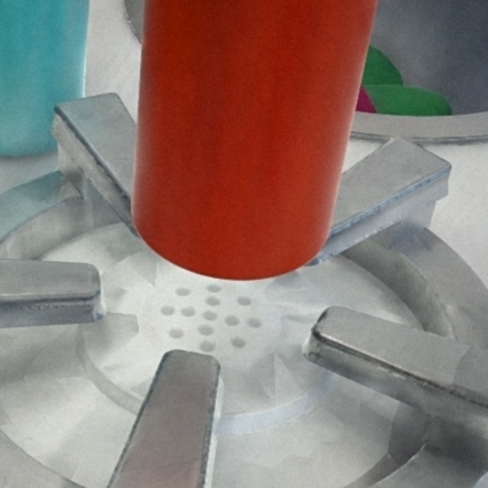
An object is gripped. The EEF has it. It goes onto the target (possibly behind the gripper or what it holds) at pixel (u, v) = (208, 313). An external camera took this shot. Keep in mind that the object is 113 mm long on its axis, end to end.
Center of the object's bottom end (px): (229, 220)
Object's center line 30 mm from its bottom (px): (251, 64)
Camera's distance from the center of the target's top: 22.4 cm
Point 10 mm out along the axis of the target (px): (212, 276)
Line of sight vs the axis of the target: 50 degrees
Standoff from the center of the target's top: 0.0342 m
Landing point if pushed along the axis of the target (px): (213, 360)
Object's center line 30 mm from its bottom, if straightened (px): (247, 62)
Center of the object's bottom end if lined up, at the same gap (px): (222, 174)

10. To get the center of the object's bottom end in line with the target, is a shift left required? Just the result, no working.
Yes

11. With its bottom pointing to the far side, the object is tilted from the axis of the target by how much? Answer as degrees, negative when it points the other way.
1

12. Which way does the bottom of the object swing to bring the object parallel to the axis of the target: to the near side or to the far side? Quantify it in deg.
Near side, 1 degree

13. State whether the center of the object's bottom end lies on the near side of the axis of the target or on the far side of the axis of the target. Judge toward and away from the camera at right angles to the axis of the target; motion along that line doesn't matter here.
Near side

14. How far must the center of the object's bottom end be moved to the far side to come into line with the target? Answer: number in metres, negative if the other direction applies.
0.0143

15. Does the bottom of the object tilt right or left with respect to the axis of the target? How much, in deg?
Left, 1 degree
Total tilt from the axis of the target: 2 degrees
